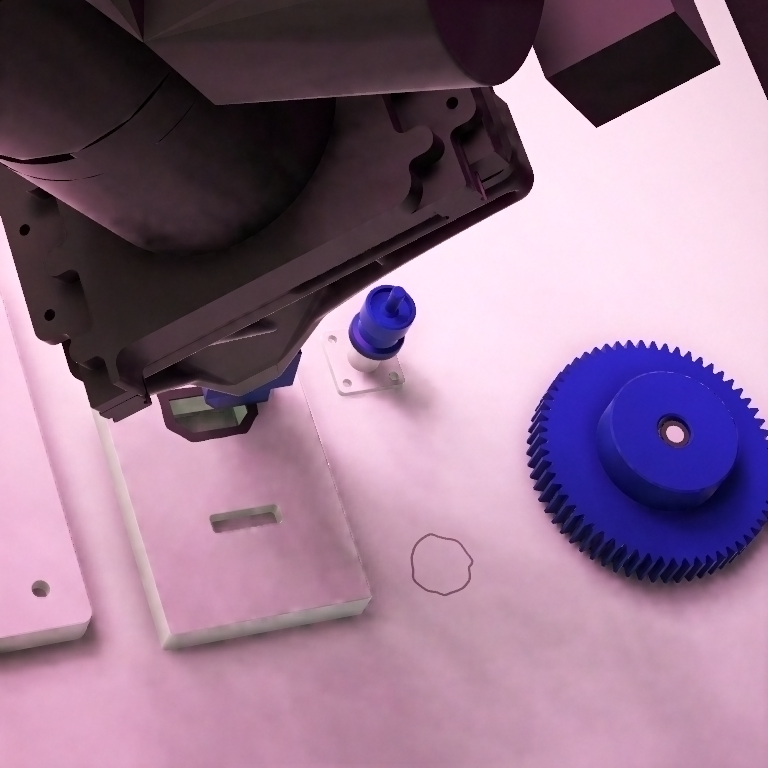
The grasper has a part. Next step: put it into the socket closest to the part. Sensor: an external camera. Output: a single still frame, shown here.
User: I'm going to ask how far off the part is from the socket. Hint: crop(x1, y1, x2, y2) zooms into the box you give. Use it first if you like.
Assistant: crop(150, 280, 360, 490)
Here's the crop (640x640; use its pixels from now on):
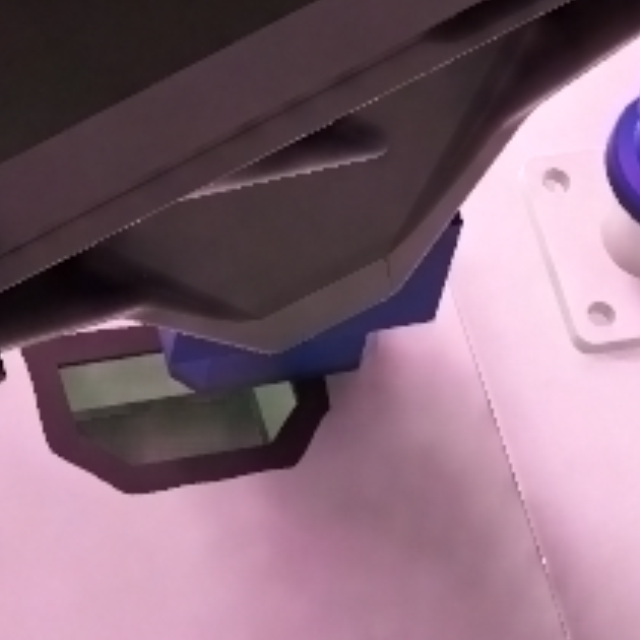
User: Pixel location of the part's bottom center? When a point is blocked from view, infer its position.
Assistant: [267, 338]
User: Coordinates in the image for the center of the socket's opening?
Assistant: [184, 401]
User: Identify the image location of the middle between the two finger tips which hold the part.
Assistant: [308, 222]
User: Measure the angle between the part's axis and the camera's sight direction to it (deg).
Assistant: 28°
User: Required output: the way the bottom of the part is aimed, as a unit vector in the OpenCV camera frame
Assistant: [-0.16, 0.46, 0.87]
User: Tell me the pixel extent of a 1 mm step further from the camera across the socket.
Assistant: 11.1
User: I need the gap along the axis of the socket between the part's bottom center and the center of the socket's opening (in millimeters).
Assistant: 2.1 mm
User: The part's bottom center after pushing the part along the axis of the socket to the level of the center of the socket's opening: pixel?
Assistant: [261, 351]
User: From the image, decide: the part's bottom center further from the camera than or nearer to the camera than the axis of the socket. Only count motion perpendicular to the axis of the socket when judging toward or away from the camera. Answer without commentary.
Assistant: Further
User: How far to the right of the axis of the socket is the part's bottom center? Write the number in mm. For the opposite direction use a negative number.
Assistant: +3.8
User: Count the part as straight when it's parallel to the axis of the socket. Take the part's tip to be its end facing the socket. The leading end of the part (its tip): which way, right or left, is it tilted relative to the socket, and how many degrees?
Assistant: Right, 5°
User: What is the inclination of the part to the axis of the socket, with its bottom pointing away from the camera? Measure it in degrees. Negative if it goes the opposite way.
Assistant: +4
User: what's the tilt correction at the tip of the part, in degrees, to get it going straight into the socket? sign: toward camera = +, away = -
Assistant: +4°
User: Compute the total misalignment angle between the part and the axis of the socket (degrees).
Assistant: 6°
